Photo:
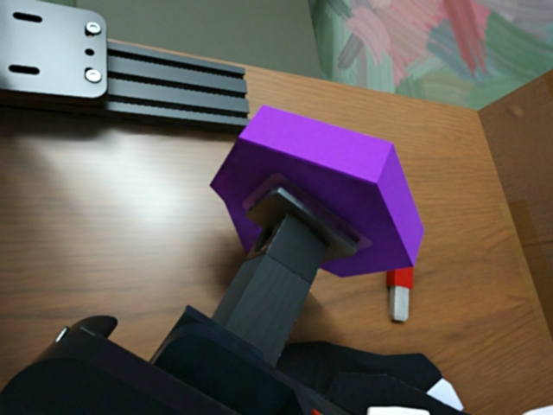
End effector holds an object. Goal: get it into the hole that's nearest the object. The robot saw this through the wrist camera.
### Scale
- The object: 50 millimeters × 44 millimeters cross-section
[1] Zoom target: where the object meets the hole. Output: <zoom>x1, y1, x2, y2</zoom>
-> <zoom>260, 140, 510, 390</zoom>
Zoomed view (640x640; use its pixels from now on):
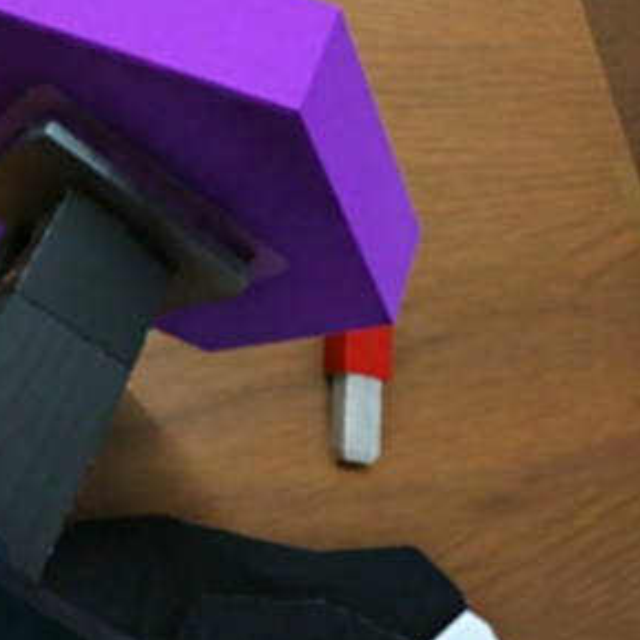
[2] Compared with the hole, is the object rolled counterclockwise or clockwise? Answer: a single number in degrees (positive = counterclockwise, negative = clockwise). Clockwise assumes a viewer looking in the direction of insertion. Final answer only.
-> -1
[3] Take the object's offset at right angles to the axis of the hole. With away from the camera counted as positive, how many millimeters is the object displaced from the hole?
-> -5.0 mm
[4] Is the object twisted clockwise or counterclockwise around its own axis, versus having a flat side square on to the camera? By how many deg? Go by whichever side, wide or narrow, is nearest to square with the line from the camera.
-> Clockwise, 18°
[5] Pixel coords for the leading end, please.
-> (102, 218)
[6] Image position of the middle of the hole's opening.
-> (104, 212)
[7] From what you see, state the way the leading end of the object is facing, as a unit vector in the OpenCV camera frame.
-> [0.45, -0.77, 0.46]
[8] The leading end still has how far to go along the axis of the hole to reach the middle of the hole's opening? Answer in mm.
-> 3.9 mm
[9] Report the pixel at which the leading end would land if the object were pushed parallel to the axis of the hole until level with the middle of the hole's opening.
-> (110, 202)
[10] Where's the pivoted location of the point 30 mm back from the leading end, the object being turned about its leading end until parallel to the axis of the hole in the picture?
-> (36, 345)
